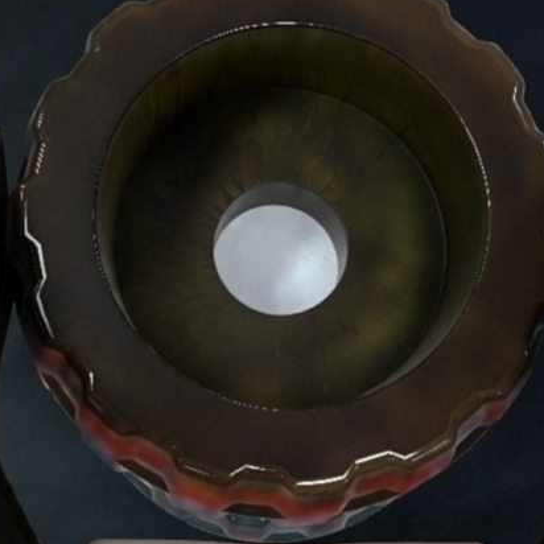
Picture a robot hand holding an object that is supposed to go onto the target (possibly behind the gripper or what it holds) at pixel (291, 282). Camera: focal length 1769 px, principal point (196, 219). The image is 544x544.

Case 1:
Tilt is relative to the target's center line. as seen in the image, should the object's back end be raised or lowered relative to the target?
it should be lowered.

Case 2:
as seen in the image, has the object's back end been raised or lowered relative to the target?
it's been raised.

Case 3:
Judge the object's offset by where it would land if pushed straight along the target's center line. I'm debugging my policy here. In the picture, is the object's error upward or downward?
Upward

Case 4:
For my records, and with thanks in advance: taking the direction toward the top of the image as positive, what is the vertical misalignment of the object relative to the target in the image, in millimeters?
+1 mm

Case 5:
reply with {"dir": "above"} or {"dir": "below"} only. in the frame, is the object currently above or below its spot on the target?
{"dir": "above"}

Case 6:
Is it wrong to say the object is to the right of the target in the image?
Yes

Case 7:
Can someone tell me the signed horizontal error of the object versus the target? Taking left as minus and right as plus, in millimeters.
-2 mm

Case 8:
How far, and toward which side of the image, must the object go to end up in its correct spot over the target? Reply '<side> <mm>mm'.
right 2mm
